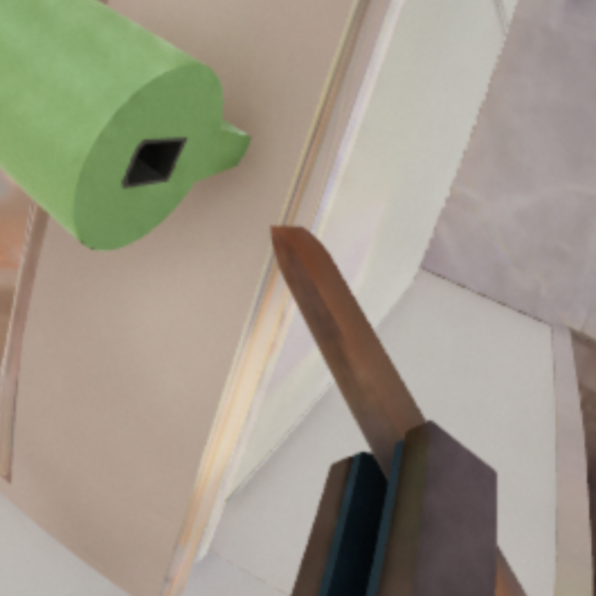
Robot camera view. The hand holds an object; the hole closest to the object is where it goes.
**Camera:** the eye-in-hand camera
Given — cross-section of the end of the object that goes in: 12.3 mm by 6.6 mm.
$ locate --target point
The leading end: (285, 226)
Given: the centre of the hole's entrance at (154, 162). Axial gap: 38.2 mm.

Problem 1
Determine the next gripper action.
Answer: Tilt the object's back end 27.5 degrees up in the image and 4.1 degrees away from the camera, pivoting on its leading end. Shift the object 4.9 mm down in the image and 10.1 mm away from the camera. Then guide it straight in.
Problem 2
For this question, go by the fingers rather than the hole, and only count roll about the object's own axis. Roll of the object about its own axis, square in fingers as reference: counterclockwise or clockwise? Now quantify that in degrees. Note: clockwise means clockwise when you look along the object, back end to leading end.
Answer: clockwise, 5.3 degrees
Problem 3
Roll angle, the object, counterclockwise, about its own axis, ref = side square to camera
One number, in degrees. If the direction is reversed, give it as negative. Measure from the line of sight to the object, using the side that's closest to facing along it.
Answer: 29.9
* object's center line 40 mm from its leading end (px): (382, 406)
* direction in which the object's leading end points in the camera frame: [-0.46, -0.81, 0.36]
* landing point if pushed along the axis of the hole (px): (149, 131)
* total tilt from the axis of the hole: 27.8 degrees
